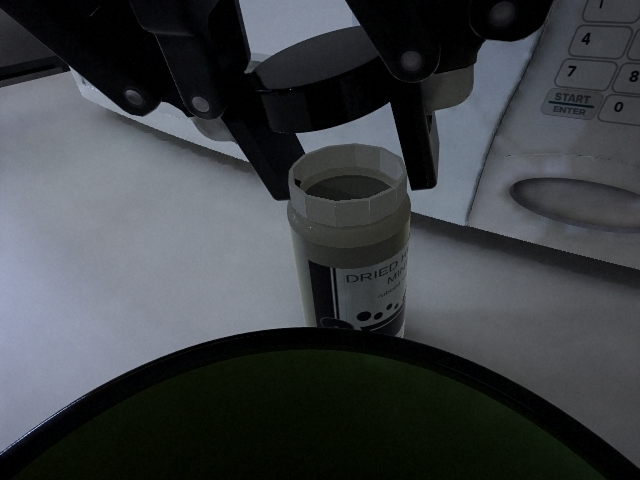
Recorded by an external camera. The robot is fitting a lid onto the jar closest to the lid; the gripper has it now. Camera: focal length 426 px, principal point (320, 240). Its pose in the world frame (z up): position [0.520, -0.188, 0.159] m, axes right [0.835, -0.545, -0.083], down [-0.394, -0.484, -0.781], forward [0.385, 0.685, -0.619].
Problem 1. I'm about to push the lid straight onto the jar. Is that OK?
Not yet. Tilt the lid's top 12 degrees right, pivoting on its bottom. Shift the lid 0.30 cm right and 0.15 cm to the near side. Then guide it straight on.
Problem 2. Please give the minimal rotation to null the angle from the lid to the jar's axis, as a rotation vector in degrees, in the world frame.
[6, 10, 0]
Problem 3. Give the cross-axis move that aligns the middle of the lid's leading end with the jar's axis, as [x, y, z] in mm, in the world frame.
[1.7, -2.9, 0.0]
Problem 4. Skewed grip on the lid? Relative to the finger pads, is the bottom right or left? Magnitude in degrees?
0 degrees
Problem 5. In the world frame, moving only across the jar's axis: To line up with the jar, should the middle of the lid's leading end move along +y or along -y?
-y
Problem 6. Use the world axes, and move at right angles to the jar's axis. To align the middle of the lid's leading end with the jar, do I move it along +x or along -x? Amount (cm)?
0.17 cm +x
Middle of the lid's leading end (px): (332, 95)
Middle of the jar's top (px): (346, 170)
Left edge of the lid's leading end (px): (261, 115)
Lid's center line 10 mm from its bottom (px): (322, 60)
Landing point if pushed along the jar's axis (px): (337, 168)
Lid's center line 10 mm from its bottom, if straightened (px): (329, 59)
